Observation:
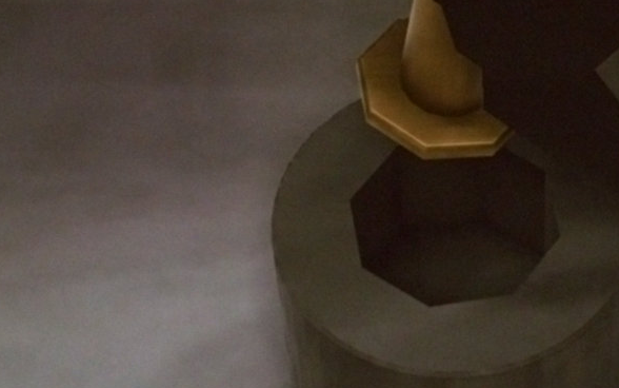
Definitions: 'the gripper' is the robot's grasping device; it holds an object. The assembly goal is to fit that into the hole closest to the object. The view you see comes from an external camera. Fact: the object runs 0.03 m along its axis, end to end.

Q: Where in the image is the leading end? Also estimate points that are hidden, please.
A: (443, 93)
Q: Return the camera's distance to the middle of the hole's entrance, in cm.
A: 32.2 cm
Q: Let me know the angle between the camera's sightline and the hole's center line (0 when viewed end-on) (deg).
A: 35
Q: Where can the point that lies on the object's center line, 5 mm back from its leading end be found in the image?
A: (449, 64)
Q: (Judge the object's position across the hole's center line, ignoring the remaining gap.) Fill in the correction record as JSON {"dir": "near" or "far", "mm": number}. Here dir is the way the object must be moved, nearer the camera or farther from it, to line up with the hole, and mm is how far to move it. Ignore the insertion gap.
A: {"dir": "near", "mm": 2.5}
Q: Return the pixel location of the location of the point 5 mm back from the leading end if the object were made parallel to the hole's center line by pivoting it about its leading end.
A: (441, 64)
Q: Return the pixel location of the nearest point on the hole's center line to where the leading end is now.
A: (449, 112)
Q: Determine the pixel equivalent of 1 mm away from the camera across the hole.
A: 7.3
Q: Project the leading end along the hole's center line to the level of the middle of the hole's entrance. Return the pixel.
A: (447, 200)
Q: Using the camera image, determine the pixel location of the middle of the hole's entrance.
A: (454, 218)
